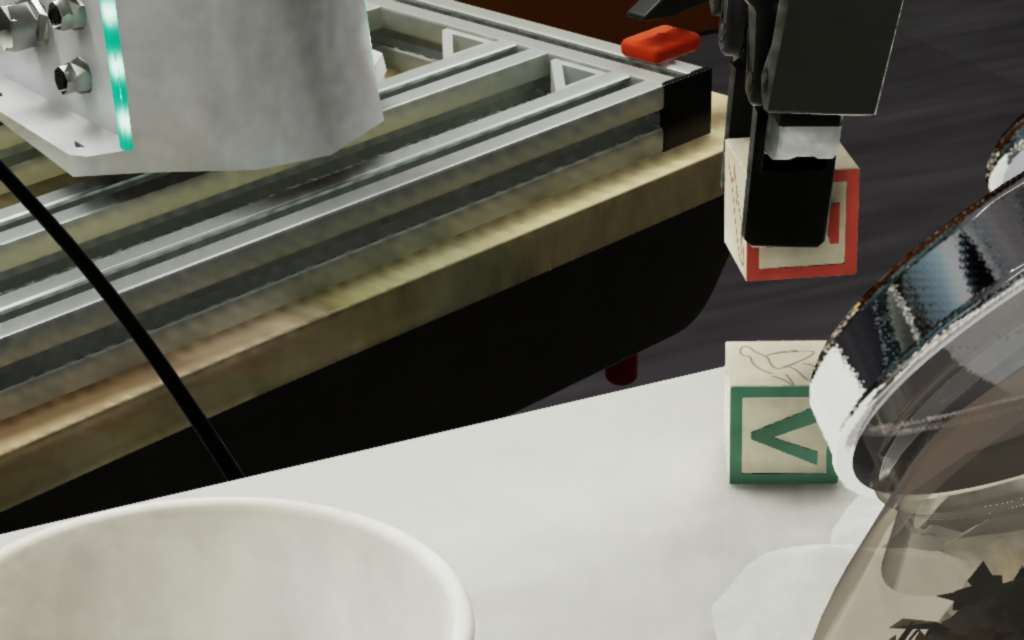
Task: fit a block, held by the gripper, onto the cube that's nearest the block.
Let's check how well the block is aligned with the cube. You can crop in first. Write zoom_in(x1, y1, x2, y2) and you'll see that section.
zoom_in(640, 100, 990, 450)
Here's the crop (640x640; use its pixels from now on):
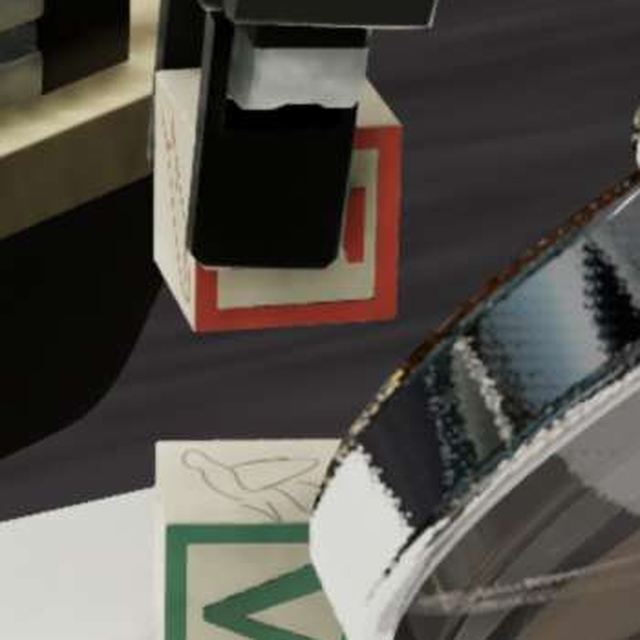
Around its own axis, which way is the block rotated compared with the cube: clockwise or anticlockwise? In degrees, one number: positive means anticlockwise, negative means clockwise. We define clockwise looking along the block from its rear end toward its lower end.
+9
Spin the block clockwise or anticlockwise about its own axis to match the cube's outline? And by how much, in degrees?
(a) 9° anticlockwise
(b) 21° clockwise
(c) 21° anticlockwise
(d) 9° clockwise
d
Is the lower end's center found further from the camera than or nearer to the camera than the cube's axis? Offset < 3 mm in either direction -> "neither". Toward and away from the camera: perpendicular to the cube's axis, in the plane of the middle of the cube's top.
neither
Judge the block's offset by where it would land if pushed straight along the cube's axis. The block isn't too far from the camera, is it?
No, it isn't.
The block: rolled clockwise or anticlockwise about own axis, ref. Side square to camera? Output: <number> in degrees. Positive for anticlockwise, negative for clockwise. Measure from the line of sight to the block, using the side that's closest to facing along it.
+13
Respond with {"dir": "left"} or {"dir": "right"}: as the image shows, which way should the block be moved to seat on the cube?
{"dir": "left"}
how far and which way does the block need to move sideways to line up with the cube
1 mm left
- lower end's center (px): (272, 288)
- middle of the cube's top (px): (259, 479)
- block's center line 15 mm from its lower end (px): (274, 192)
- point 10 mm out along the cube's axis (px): (260, 418)
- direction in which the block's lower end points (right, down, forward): [0.02, 0.92, 0.38]
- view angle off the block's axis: 69°
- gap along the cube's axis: 31 mm
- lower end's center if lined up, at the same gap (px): (262, 284)
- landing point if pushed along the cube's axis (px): (268, 484)
